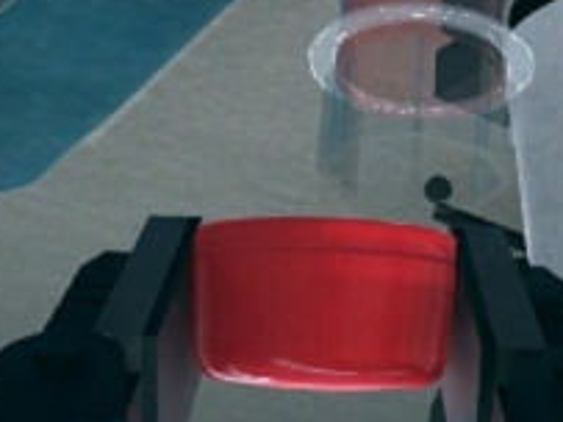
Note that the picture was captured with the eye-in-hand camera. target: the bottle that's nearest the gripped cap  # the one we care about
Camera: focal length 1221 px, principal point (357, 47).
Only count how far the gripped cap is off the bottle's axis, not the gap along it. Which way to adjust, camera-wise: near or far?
Far.

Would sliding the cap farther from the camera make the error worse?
No

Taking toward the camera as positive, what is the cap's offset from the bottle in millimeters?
8.7 mm

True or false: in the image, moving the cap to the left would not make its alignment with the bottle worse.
False

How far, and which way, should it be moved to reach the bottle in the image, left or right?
10.7 mm right

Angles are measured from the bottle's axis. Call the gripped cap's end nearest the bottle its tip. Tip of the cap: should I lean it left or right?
Right.

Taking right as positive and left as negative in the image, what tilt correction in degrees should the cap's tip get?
3°

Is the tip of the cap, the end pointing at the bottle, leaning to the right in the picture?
No

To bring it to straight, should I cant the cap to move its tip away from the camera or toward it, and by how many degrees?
Tip away from the camera, 15°
